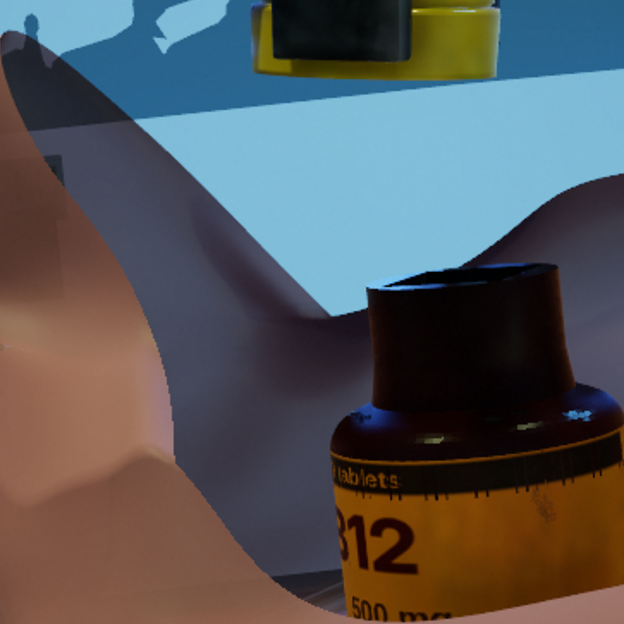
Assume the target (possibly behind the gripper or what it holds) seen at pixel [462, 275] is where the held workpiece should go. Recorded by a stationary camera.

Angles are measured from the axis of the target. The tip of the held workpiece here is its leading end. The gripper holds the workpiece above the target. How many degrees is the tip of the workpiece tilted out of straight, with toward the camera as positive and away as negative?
-2°
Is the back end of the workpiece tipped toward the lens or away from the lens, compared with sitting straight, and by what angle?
Toward the lens, 2°
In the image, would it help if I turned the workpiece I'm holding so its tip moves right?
Yes
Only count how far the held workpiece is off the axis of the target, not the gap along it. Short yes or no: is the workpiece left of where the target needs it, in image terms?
Yes
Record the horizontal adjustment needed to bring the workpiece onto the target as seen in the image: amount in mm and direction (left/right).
11 mm right
